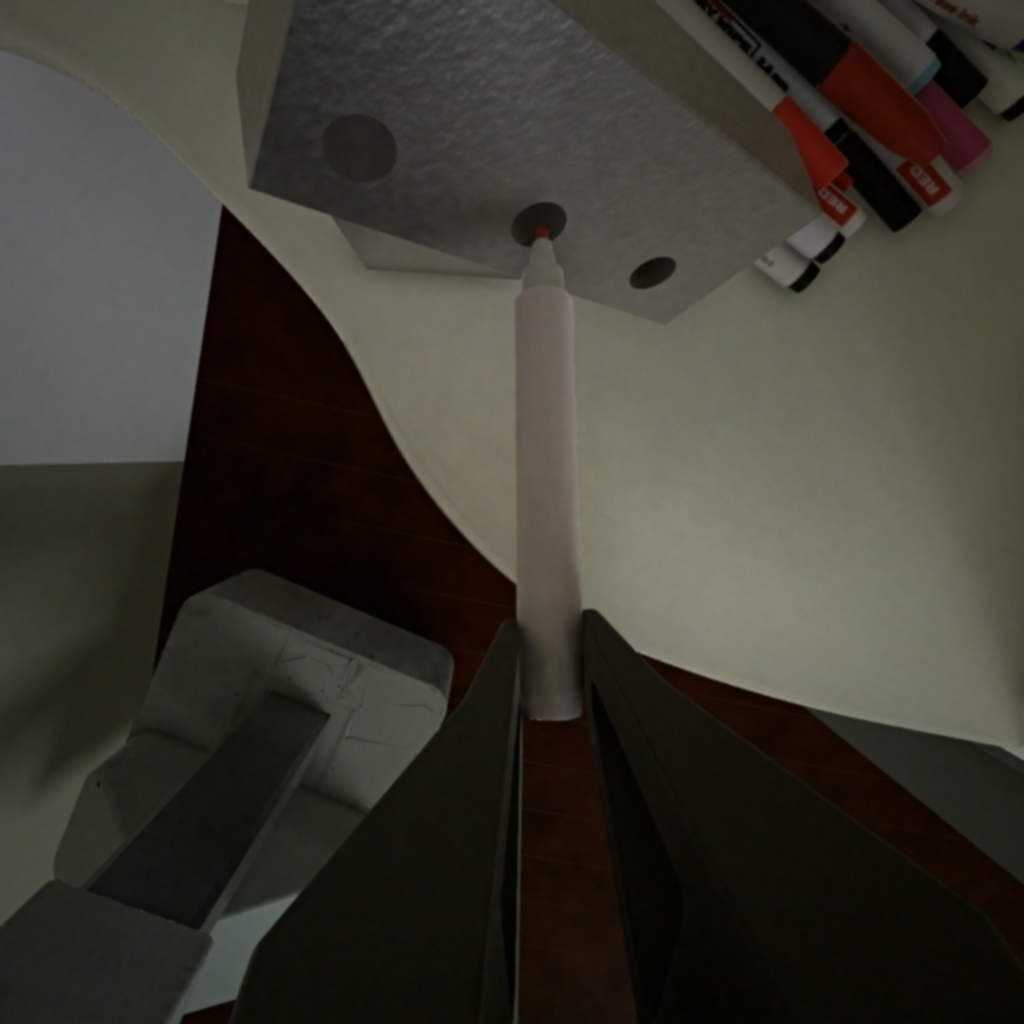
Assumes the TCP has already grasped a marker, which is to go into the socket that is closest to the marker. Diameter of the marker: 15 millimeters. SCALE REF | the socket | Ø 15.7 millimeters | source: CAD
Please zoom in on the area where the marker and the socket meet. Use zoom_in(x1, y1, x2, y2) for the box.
zoom_in(400, 130, 660, 390)
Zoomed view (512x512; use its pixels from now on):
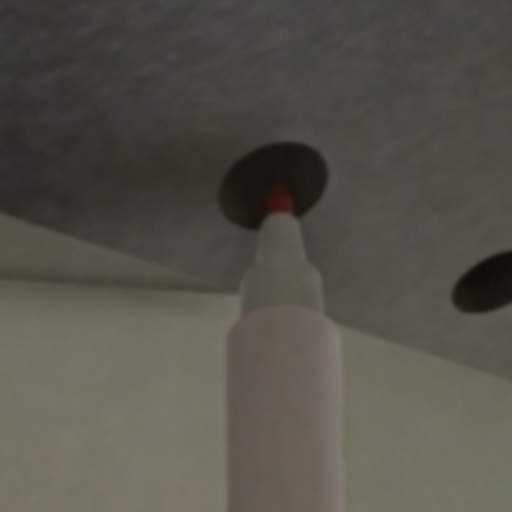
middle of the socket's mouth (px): [273, 188]
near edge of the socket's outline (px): [262, 146]
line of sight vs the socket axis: 50 deg
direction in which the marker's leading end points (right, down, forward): [0.00, -0.98, 0.22]
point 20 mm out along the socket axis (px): [304, 312]
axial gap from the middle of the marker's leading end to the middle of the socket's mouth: 3.1 mm
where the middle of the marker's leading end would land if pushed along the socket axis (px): [274, 169]
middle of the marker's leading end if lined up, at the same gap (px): [277, 207]
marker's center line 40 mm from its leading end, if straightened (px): [345, 452]
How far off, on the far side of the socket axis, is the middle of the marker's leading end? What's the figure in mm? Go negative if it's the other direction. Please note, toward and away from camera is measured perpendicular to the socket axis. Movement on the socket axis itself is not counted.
-3.3
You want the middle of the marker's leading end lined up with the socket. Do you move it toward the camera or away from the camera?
away
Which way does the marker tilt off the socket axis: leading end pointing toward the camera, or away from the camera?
away
